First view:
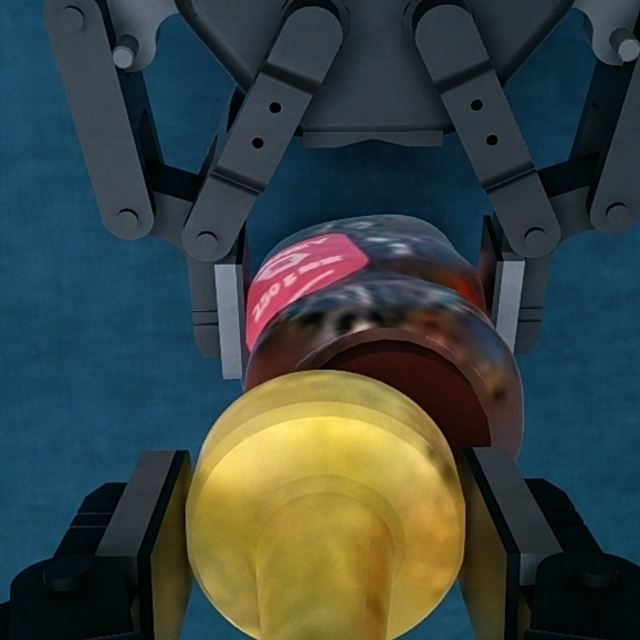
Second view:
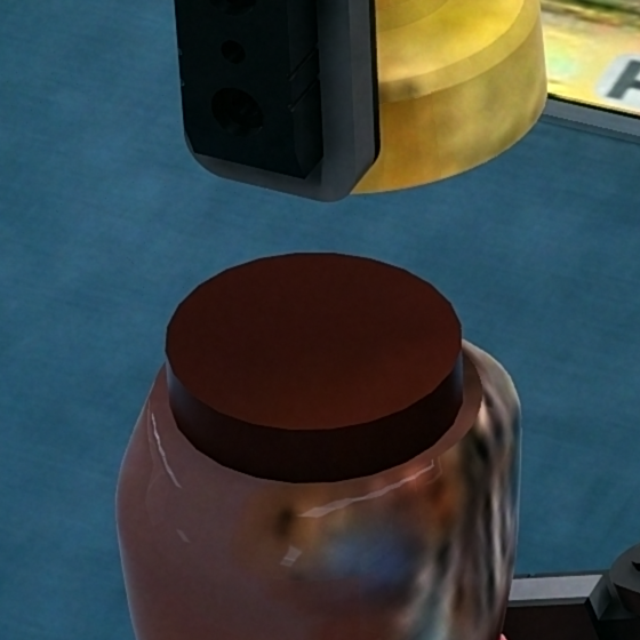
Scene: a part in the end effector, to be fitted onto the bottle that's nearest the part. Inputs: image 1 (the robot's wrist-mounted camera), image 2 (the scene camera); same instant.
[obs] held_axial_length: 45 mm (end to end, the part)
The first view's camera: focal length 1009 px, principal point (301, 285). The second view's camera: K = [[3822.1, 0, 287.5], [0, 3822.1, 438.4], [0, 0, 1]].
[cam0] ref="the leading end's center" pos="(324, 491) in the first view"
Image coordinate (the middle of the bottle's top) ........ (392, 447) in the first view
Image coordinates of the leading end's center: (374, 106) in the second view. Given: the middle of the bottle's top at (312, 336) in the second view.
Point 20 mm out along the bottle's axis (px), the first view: (402, 491)
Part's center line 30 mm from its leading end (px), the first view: (325, 598)
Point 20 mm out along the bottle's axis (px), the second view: (306, 204)
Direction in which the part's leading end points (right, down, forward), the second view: [0.09, 0.81, 0.59]
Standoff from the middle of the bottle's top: 26.8 mm
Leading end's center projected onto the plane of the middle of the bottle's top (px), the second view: (379, 284)
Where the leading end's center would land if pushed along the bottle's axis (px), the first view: (321, 433)
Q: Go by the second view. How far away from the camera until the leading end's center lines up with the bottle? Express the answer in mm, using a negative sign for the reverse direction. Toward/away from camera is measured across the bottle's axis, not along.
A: -10.3
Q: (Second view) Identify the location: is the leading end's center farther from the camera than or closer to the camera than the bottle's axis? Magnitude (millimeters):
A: Farther, 10.3 mm
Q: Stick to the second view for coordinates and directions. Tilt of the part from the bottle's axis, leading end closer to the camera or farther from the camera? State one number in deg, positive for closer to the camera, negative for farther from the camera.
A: 2.7
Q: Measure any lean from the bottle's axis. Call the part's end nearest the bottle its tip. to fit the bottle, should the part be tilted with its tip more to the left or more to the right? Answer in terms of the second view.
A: left
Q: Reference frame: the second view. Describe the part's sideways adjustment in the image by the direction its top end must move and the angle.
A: Right, 2.8°
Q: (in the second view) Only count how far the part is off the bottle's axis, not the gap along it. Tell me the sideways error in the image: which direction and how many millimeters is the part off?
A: Right, 8.6 mm
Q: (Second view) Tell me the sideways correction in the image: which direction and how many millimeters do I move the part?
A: Left, 8.6 mm
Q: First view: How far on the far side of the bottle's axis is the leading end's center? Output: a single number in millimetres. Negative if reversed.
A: -4.9
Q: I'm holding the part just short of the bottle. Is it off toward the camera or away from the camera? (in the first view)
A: It's off toward the camera.
